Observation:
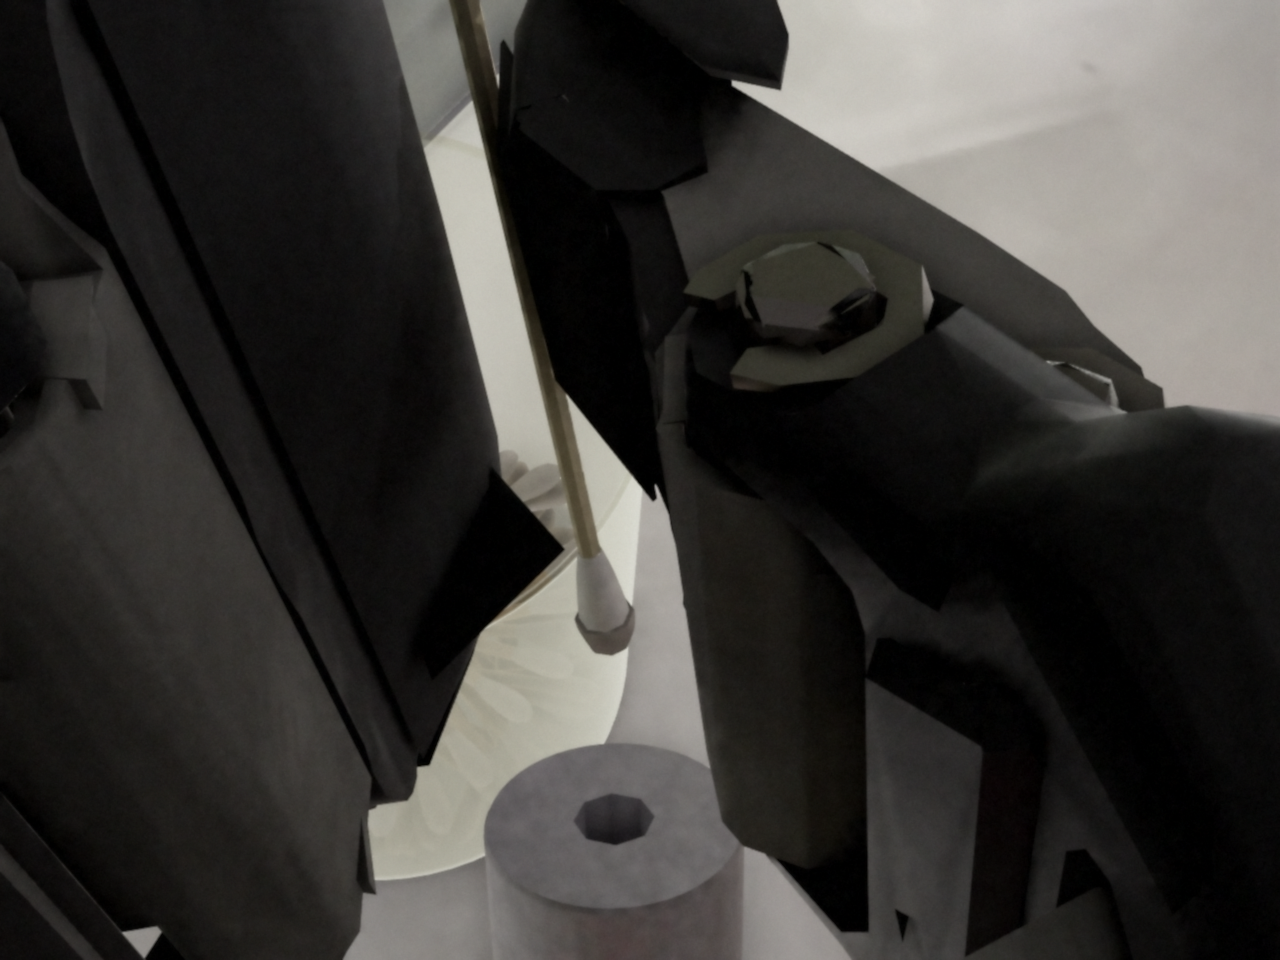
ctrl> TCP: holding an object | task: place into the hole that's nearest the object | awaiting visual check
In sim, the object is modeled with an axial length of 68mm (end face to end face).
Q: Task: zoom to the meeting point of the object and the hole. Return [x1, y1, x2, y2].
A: [200, 200, 960, 960]
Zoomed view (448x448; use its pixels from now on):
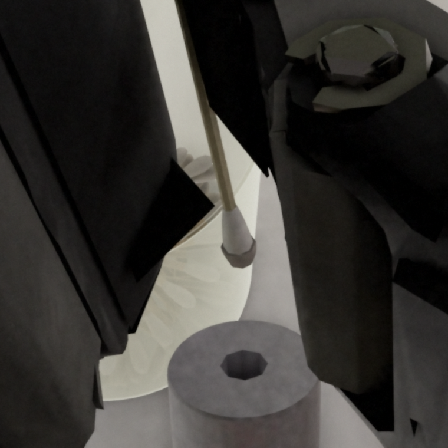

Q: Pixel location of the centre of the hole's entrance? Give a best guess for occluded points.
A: (244, 364)

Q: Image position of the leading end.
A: (242, 263)

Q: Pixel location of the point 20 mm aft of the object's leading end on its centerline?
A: (222, 172)

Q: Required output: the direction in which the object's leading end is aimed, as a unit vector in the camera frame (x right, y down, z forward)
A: [0.14, 0.76, 0.64]

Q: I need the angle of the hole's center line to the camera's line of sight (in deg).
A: 52

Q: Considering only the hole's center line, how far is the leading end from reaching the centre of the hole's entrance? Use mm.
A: 24.0 mm

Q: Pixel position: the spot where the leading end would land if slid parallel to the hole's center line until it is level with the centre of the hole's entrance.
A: (246, 379)

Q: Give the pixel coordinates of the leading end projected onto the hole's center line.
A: (240, 250)

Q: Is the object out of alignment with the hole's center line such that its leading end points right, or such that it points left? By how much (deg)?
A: 8° right

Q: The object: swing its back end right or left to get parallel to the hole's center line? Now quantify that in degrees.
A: 8° right

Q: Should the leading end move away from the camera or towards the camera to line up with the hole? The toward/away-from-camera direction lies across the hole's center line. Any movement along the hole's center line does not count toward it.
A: away

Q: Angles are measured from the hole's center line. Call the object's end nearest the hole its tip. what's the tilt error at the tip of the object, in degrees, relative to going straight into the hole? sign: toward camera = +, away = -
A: -15°
